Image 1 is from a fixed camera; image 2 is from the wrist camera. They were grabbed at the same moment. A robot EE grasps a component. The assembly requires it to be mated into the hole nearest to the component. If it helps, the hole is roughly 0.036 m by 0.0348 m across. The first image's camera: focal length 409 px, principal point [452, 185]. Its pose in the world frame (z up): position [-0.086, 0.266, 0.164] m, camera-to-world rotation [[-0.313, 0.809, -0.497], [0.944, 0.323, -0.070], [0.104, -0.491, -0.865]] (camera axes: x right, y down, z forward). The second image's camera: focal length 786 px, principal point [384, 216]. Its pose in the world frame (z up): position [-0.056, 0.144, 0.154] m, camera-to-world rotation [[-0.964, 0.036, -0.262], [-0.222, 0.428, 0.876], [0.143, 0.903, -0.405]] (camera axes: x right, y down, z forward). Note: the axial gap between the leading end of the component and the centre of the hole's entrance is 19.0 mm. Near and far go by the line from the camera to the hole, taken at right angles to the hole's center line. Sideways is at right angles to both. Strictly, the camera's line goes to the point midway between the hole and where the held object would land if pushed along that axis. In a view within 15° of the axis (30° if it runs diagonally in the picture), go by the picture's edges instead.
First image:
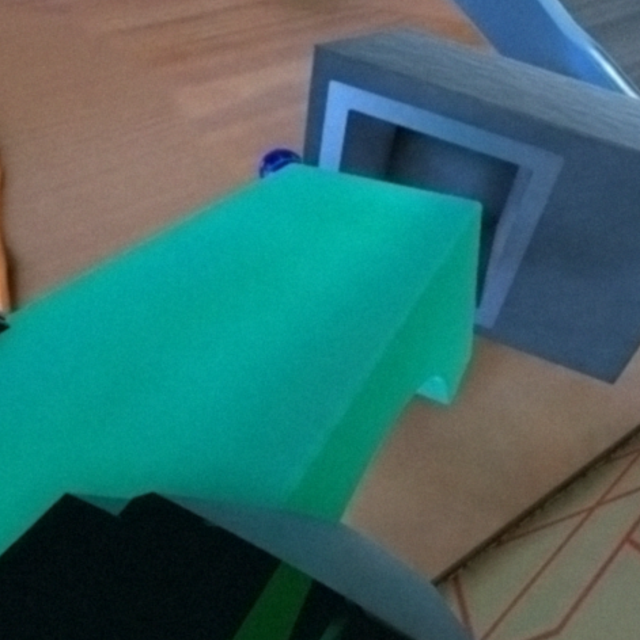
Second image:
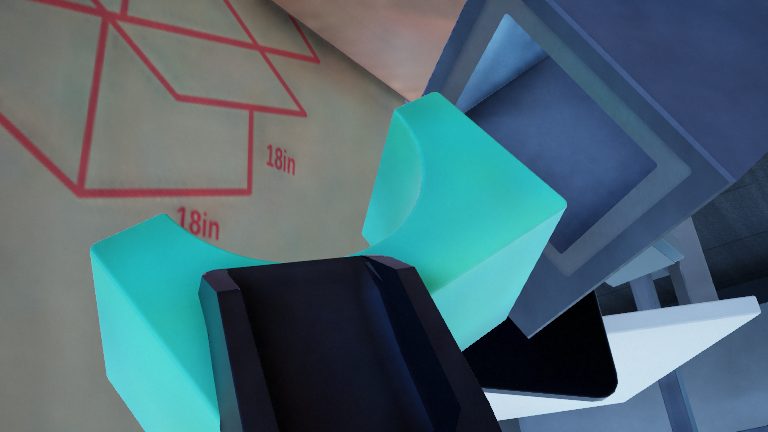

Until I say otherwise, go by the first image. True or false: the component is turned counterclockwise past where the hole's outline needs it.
True
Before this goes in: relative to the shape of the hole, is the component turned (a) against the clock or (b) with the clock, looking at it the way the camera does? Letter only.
a
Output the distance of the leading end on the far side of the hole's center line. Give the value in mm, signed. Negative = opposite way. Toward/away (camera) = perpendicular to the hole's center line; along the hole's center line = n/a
-2.2
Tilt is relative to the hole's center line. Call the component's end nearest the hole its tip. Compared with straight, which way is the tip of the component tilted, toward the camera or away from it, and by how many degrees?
Toward the camera, 6°
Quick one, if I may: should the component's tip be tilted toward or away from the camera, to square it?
Away
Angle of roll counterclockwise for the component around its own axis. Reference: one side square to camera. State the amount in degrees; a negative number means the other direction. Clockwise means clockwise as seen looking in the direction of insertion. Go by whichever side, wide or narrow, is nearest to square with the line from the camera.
34
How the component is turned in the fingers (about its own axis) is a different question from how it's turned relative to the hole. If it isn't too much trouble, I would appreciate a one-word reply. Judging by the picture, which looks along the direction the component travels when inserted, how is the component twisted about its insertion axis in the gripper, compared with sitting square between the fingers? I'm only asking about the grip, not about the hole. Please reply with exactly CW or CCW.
CCW
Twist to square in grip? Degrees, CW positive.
+8°
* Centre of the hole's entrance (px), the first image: [418, 216]
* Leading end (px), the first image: [385, 260]
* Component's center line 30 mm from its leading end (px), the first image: [231, 437]
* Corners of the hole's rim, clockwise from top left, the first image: [348, 107], [534, 169], [478, 309], [325, 253]
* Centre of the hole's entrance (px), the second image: [536, 144]
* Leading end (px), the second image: [473, 208]
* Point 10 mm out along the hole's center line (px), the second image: [499, 172]
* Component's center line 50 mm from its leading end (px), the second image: [221, 356]
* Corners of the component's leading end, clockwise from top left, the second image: [436, 88], [571, 202], [508, 318], [398, 212]
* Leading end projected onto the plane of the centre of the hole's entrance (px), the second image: [546, 152]
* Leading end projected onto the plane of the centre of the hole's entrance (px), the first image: [419, 206]
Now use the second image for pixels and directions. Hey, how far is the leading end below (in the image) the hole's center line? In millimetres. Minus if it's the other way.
2.3
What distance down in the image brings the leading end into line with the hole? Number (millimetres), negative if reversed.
-2.3
